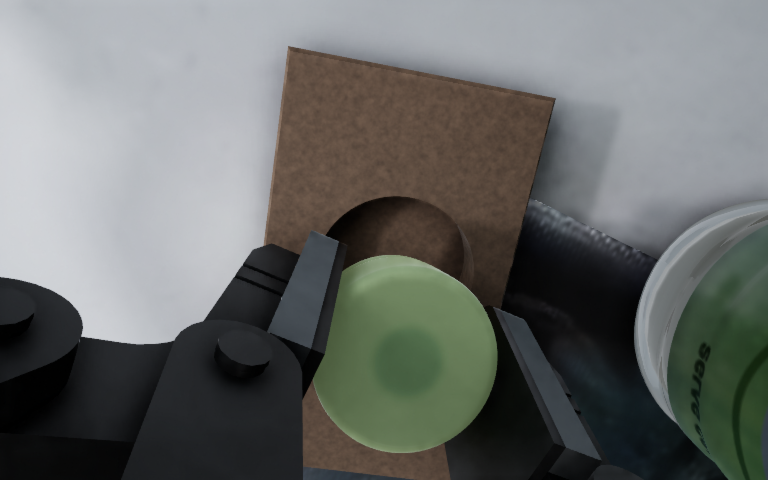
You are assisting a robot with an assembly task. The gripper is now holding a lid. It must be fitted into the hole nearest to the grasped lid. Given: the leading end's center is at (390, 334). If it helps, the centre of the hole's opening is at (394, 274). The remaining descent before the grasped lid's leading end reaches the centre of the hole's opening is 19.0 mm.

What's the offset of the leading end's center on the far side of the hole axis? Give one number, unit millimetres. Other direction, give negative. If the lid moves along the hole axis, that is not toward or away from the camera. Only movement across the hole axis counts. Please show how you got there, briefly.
Leading end at (390, 334), hole at (394, 274)
Gap along the axis ≈ 19.0 mm
Pushed straight in, it lands at (384, 294)
Its miss has a component of 18.3 px farther from the camera
Scale that way ≈ 4.31 px/mm
Offset = 18.3 / 4.31 = 4.2 mm
Answer: 4.2
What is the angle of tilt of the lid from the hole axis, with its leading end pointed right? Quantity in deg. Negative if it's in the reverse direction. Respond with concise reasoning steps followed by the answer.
Leading end at (390, 334)
10 mm back along its center line: (399, 348)
If it were straight, that would be at (393, 362)
The difference has a component of 7.7 px right
At about 6.12 px/mm, that's 7.7 / 6.12 = 1.3 mm
Its rear end leans asin(1.3 / 10) = 7° that way, so its leading end points left
Answer: -7
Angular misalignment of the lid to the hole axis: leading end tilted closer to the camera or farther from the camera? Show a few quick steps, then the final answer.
If it were straight, the lid would be seen about 27° from end-on
It's seen about 16° from end-on
Its rear end leans 27 - 16 = 11° closer to the camera, so its leading end points farther from the camera
Answer: Farther
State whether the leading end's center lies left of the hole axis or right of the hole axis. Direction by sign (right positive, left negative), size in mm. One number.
-2.8
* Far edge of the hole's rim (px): (406, 345)
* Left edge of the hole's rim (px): (316, 287)
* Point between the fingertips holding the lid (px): (395, 336)
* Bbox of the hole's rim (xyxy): [315, 196, 473, 346]
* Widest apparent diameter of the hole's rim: 159 px
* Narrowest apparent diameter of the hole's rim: 149 px
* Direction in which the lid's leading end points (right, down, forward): [-0.14, -0.05, 0.99]
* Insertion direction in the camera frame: [-0.05, -0.28, 0.96]
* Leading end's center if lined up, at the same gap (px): (402, 310)
